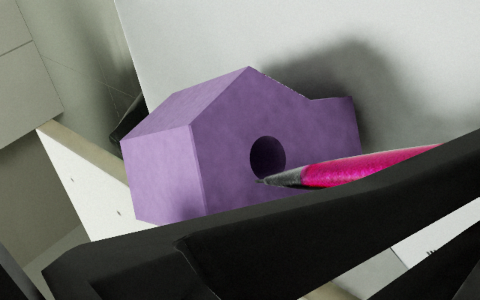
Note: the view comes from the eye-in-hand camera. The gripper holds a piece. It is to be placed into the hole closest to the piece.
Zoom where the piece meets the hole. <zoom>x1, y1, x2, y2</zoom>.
<zoom>200, 90, 350, 240</zoom>
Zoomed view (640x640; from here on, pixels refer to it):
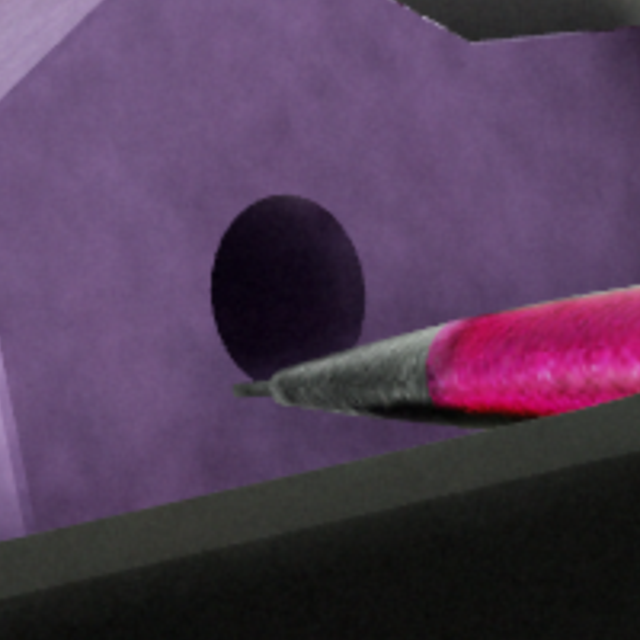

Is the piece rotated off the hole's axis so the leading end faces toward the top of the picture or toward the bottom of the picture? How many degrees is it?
down, 1°

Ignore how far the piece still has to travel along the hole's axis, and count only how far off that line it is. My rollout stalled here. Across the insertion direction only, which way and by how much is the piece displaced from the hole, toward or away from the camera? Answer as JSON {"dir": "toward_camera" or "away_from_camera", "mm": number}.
{"dir": "toward_camera", "mm": 5.7}

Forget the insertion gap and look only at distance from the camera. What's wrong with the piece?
Too close to the camera.

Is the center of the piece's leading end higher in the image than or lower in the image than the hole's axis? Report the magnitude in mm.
lower, 6.3 mm

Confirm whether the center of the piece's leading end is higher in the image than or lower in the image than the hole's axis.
lower

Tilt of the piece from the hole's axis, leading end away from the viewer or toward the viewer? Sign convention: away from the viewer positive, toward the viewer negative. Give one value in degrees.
-1

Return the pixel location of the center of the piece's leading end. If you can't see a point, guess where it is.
[237, 390]

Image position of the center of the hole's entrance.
[290, 293]

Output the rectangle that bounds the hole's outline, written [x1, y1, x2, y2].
[210, 195, 365, 393]

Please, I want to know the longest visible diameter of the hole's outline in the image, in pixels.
199 px

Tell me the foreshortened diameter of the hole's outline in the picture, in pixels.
153 px

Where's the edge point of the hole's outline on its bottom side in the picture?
[296, 393]

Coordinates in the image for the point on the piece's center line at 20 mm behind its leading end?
[454, 374]

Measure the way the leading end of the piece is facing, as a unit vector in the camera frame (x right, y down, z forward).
[-0.60, 0.10, 0.79]

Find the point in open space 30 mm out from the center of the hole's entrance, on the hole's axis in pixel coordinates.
[628, 262]

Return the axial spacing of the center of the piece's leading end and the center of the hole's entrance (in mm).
0.8 mm

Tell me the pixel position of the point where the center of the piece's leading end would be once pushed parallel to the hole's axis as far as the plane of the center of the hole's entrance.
[229, 390]

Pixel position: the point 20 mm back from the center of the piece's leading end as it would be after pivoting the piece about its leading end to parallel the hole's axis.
[448, 384]
